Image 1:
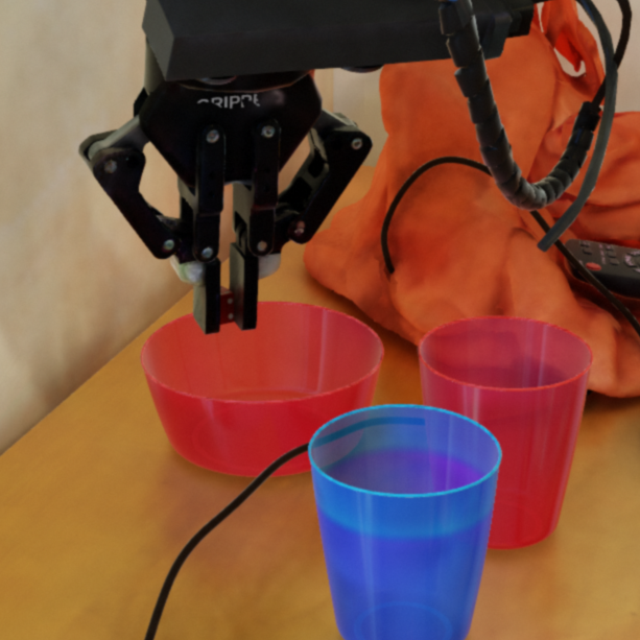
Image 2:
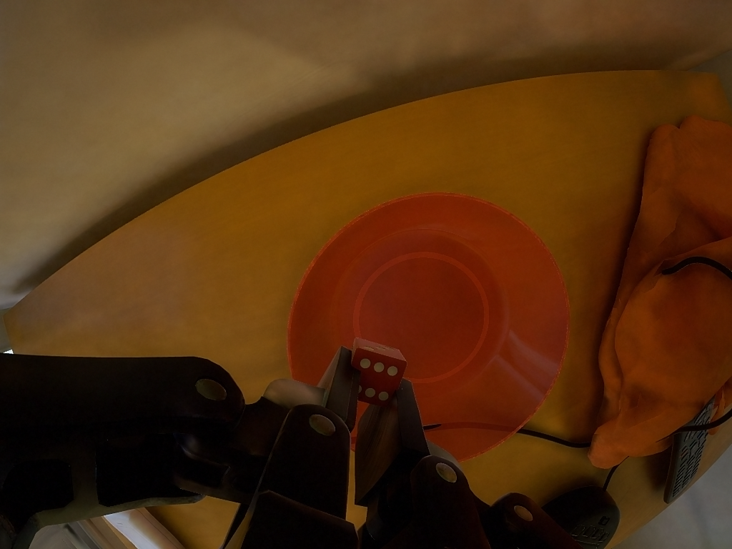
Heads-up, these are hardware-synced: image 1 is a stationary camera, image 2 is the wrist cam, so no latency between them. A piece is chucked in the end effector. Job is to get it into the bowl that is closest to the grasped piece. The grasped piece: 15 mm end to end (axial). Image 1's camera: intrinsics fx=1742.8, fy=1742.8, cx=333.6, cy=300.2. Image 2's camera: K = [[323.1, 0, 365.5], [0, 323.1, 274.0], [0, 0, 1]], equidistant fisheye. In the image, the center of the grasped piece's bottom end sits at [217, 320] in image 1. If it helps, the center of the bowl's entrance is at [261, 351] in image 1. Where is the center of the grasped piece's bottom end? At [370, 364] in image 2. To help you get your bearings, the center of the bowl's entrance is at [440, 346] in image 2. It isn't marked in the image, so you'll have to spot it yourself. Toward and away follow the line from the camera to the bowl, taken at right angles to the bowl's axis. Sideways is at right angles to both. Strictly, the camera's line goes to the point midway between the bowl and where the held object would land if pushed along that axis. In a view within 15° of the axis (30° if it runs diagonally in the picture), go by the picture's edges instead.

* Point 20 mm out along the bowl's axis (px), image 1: [261, 314]
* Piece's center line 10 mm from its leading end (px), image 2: [373, 374]
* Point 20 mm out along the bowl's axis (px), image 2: [453, 364]
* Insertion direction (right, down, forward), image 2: [0.00, -0.10, 1.00]
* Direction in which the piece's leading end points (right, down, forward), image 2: [-0.06, -0.02, 1.00]
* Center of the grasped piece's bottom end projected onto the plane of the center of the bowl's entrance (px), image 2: [369, 340]
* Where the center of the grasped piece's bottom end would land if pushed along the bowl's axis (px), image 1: [218, 368]
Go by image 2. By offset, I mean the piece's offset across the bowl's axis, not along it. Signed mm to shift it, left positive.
-25 mm
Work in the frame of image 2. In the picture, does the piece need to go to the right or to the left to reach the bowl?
It needs to go to the right.
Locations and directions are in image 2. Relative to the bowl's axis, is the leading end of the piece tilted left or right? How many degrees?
5° left
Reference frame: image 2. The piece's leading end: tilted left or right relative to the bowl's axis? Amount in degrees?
5° left
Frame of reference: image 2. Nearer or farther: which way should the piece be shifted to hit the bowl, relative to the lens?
Farther
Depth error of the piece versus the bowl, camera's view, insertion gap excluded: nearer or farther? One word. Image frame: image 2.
nearer
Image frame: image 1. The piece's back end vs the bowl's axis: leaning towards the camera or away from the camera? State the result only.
Away
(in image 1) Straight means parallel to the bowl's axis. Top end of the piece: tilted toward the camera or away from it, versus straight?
Away
